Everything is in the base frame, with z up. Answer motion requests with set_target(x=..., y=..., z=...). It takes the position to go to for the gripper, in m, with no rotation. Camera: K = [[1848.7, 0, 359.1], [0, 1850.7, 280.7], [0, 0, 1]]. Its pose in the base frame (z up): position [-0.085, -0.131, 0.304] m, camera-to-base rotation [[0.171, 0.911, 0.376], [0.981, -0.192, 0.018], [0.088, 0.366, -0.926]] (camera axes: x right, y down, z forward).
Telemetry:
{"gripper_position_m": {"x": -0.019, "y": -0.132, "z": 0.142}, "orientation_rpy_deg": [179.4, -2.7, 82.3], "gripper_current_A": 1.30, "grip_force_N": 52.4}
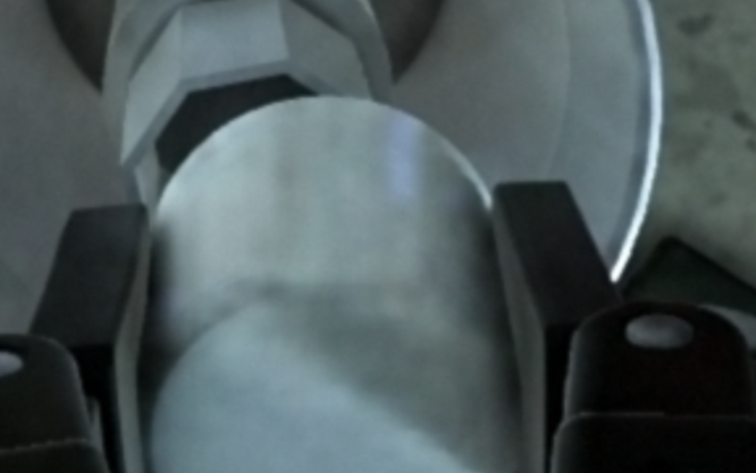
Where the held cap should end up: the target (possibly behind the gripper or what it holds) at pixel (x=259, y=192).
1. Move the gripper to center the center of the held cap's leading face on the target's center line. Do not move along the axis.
set_target(x=-0.023, y=-0.137, z=0.142)
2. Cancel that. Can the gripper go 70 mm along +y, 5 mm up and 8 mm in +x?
set_target(x=-0.011, y=-0.062, z=0.147)
